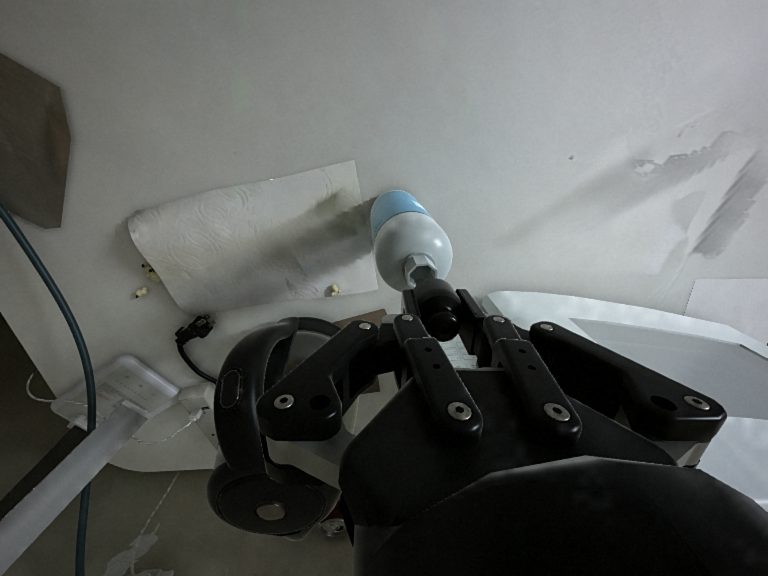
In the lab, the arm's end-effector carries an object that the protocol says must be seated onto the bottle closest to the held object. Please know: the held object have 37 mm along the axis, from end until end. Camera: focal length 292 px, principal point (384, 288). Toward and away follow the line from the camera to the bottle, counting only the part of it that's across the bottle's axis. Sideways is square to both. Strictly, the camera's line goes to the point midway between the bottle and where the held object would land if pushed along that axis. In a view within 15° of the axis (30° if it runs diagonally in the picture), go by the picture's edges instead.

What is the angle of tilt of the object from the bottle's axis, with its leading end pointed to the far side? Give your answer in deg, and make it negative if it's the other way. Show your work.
If it were straight, the object would be seen about 32° from end-on
It's seen about 27° from end-on
Its back end leans 32 - 27 = 5° to the near side, so its leading end points to the far side
Answer: 5
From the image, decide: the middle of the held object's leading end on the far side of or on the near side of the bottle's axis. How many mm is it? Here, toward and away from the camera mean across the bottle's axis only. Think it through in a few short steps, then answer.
Leading end at (432, 298), bottle at (422, 277)
Gap along the axis ≈ 33.4 mm
Pushed straight on, it lands at (421, 275)
Its miss has a component of 2.0 px to the near side
Scale that way ≈ 1.26 px/mm
Offset = 2.0 / 1.26 = 1.6 mm
Answer: 1.6 mm to the near side
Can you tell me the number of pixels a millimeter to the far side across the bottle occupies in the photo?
1.3
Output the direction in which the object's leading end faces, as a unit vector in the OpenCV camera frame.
[-0.02, -0.39, 0.92]
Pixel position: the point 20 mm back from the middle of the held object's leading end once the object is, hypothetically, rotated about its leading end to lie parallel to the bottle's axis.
(440, 316)
